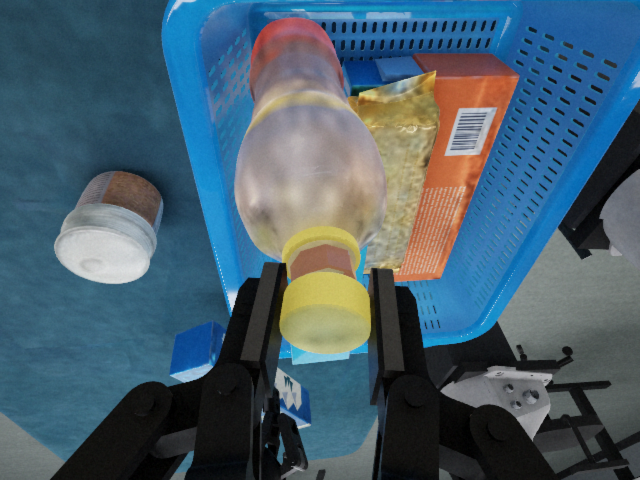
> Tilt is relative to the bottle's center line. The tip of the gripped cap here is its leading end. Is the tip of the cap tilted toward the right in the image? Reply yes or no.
yes
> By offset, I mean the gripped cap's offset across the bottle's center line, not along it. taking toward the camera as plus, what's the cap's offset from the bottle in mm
+2 mm
